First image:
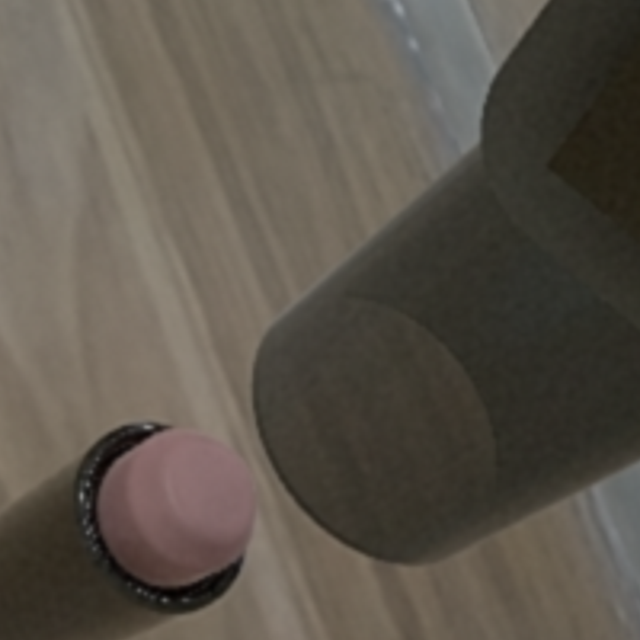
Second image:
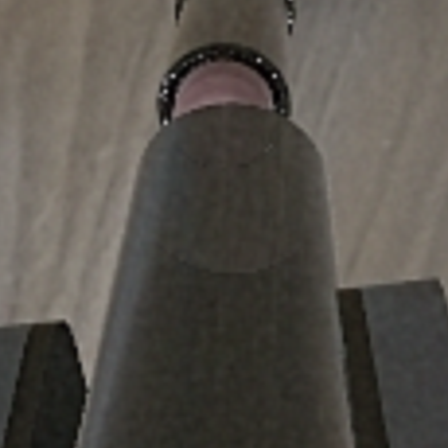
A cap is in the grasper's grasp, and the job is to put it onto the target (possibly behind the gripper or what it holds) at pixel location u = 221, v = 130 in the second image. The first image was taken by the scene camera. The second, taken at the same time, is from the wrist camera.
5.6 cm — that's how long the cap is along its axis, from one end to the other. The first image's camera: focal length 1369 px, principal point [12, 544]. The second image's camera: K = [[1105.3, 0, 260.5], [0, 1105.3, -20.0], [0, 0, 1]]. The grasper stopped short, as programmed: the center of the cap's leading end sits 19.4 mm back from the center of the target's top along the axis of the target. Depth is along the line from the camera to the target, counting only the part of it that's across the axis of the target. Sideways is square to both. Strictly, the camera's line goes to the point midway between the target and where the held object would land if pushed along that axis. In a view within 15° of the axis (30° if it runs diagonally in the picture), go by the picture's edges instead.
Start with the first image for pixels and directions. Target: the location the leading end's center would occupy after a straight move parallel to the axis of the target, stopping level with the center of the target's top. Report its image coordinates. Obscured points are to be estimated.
[209, 517]
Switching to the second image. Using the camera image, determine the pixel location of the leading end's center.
[231, 191]
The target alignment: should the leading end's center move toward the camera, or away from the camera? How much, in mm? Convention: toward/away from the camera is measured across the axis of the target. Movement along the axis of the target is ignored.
away, 1.8 mm
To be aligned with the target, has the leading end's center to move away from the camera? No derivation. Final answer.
yes
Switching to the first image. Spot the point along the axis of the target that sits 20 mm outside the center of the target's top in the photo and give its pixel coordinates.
[388, 386]
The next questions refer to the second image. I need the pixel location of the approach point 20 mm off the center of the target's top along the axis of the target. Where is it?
[212, 210]
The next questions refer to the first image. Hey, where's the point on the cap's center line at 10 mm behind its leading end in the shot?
[488, 351]
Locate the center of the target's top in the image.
[213, 487]
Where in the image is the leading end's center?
[380, 424]
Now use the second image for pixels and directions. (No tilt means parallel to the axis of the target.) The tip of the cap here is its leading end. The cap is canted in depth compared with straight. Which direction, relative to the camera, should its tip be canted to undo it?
Away from the camera
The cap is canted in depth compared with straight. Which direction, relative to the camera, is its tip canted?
Toward the camera
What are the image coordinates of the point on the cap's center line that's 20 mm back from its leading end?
[225, 319]
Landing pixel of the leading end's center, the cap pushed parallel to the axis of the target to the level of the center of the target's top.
[237, 116]
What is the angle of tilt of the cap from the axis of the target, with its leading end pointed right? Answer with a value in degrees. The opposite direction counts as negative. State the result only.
-1
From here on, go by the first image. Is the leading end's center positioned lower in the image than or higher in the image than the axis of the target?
lower
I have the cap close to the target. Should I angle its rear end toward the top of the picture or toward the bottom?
Bottom
